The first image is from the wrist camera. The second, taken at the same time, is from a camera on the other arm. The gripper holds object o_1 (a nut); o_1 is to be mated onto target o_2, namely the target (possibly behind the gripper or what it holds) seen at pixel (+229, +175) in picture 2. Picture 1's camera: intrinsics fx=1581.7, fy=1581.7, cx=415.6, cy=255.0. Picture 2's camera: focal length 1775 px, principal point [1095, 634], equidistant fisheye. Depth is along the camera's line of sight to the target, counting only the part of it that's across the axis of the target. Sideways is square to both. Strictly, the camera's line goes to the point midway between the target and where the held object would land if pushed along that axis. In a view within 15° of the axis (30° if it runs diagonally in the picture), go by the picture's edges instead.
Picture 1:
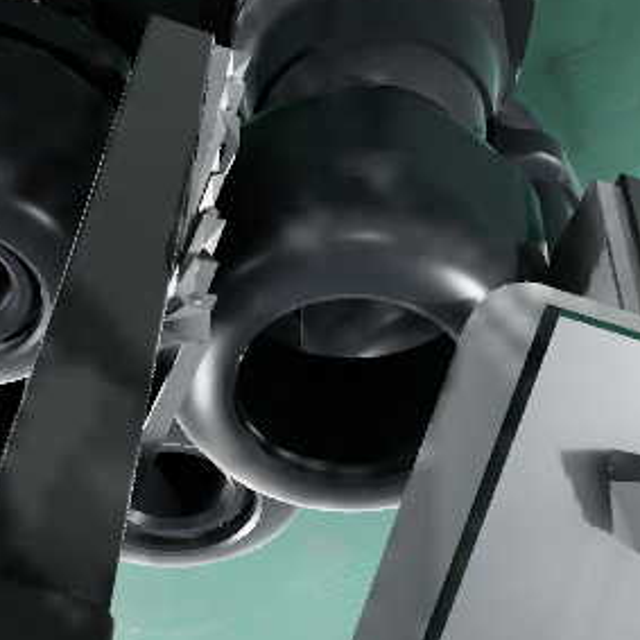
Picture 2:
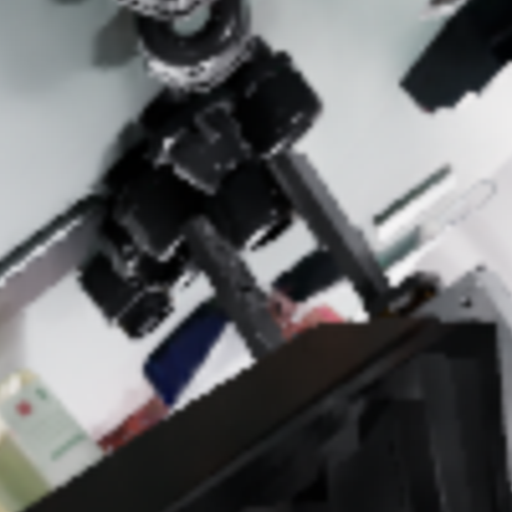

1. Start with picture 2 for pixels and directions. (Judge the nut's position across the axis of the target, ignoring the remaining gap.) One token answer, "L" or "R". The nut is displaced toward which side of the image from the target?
R
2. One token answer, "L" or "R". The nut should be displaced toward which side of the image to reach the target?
L
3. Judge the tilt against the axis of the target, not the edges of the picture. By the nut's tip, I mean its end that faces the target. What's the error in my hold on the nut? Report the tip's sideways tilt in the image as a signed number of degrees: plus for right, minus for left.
6°
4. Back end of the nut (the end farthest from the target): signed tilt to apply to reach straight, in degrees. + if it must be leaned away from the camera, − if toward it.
6°
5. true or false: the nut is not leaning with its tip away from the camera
false
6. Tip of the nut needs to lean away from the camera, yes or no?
No
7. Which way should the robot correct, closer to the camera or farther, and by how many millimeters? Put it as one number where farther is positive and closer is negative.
-7.3 mm
